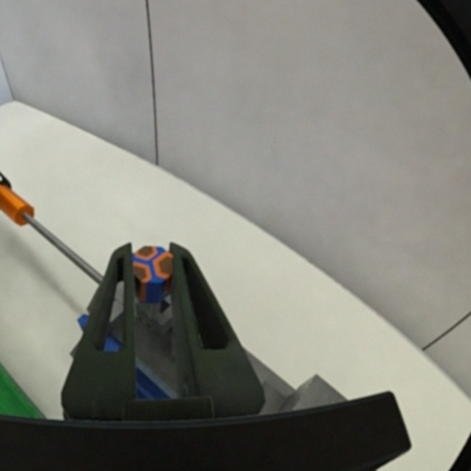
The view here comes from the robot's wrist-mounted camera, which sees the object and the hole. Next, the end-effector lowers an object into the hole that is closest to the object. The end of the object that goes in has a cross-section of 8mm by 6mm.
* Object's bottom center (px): (148, 314)
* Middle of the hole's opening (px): (159, 304)
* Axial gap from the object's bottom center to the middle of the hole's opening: 3 mm
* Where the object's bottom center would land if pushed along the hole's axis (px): (148, 317)
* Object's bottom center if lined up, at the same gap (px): (159, 301)

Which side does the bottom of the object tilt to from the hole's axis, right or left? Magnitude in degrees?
Left, 3°

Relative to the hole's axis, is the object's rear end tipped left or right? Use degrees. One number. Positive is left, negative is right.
-3

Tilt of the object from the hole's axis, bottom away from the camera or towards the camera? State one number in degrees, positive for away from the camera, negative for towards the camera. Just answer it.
1

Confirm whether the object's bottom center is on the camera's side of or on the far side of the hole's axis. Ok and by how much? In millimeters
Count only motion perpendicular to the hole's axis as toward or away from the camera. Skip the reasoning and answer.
Camera's side, 7 mm

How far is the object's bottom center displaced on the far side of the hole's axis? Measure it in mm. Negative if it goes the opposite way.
-7
